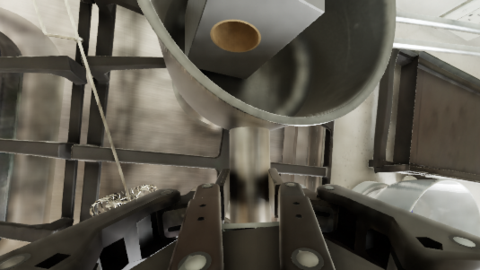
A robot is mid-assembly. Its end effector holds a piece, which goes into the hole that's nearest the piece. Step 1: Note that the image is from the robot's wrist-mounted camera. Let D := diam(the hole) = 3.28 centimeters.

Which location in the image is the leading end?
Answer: x=249, y=131

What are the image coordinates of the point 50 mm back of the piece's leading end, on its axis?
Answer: x=250, y=196

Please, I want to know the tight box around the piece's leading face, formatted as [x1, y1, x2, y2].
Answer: [229, 126, 269, 134]

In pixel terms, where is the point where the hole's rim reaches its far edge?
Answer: x=236, y=51

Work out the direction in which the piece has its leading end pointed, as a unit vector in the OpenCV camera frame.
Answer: [-0.01, -1.00, 0.04]

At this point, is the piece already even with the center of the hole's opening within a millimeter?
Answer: No

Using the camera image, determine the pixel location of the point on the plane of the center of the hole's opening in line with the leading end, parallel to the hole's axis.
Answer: x=249, y=46

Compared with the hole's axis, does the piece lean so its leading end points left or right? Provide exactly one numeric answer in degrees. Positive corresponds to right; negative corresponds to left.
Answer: -1

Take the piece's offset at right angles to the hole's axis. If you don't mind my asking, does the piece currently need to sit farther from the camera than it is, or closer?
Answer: closer

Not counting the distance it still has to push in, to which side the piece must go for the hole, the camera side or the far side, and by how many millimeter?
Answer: To the camera side, 9 mm.

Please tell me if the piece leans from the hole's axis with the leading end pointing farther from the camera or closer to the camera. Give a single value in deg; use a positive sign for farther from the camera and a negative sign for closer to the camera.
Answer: 3
